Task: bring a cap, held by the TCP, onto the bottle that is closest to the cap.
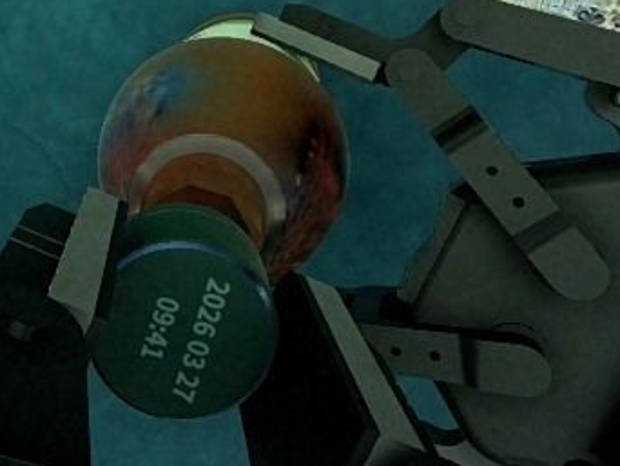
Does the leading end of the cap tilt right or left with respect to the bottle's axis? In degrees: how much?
8° left

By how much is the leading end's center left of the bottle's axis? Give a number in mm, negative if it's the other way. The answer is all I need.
1

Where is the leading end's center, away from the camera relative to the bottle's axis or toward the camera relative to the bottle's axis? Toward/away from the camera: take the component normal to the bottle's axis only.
Away

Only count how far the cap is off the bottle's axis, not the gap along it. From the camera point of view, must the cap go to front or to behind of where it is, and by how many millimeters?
To front, 4 mm

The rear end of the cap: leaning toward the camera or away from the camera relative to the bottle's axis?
Toward

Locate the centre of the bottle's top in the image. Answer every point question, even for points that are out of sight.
(196, 237)

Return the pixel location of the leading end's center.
(179, 285)

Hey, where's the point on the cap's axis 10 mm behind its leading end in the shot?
(179, 315)

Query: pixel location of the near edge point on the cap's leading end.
(201, 205)

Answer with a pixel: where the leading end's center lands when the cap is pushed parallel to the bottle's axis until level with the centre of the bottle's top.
(187, 255)

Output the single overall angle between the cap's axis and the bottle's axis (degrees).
8
